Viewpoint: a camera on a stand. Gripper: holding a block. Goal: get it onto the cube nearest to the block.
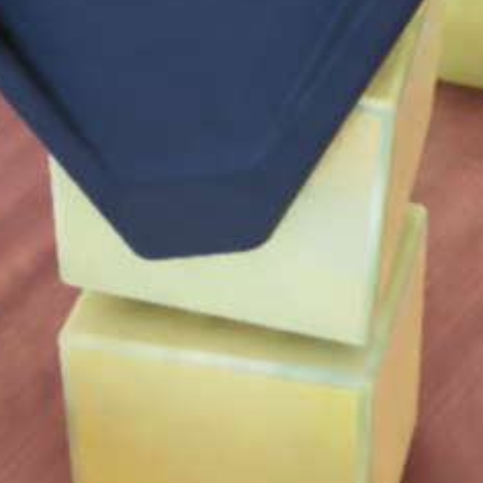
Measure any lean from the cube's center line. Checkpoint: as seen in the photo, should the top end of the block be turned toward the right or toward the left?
left
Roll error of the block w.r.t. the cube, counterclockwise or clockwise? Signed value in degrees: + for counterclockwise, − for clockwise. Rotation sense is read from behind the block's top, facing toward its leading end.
0
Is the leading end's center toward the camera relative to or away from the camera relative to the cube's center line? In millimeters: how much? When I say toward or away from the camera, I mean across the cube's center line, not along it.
away, 2.6 mm
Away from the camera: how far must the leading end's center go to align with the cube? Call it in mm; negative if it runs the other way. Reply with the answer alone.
-2.6
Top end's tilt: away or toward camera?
toward
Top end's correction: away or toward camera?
away
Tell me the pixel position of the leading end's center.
[252, 197]
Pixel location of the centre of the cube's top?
[251, 265]
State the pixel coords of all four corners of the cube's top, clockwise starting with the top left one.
[145, 161], [431, 200], [375, 385], [52, 337]
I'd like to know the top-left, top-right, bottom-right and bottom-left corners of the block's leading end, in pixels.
[150, 61], [431, 117], [369, 352], [55, 286]
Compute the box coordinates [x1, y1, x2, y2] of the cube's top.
[52, 161, 431, 385]
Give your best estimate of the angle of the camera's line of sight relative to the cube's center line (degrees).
53°
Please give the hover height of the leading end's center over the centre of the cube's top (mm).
6.0 mm
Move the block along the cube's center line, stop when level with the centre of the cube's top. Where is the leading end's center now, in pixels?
[253, 248]
